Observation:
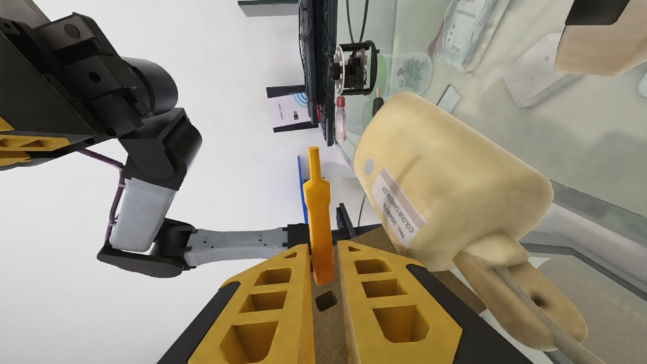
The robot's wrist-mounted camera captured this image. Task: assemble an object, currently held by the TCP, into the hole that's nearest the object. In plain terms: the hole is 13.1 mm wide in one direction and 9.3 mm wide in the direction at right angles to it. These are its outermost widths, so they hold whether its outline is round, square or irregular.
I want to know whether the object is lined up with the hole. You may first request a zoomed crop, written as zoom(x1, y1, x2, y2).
zoom(280, 194, 450, 364)
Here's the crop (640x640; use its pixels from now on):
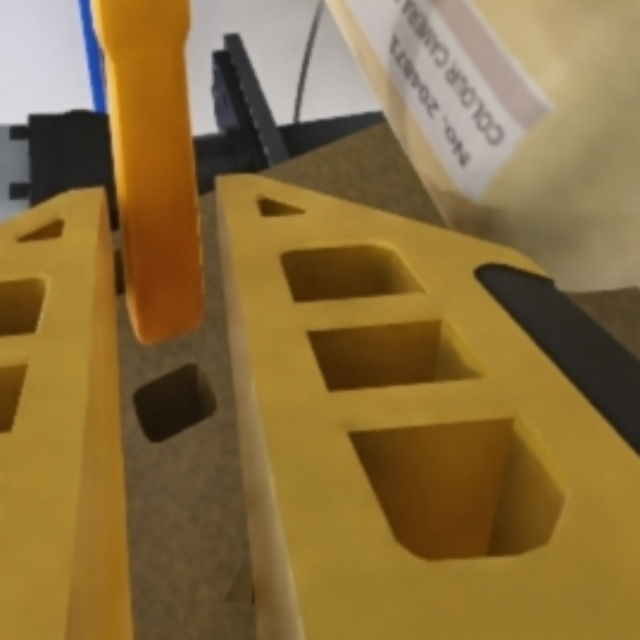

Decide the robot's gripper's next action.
Swing the object's rear end 3° toward the camera, pivoting on its leading end. Turn it 7° counterclockwise, as seen from its rear end. Shift the object 6.4 mm away from the camera. Then guide it straight in.

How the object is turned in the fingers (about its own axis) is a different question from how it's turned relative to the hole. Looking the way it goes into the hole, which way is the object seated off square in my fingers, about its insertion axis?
Counterclockwise

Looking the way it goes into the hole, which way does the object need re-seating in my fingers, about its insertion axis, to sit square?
Clockwise

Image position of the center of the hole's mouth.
(174, 401)

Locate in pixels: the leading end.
(167, 320)

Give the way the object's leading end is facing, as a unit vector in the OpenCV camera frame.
[0.06, 0.86, 0.50]

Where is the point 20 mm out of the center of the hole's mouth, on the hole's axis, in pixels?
(168, 334)

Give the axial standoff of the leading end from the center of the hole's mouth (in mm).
34.5

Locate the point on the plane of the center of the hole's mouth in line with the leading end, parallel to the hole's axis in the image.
(178, 443)
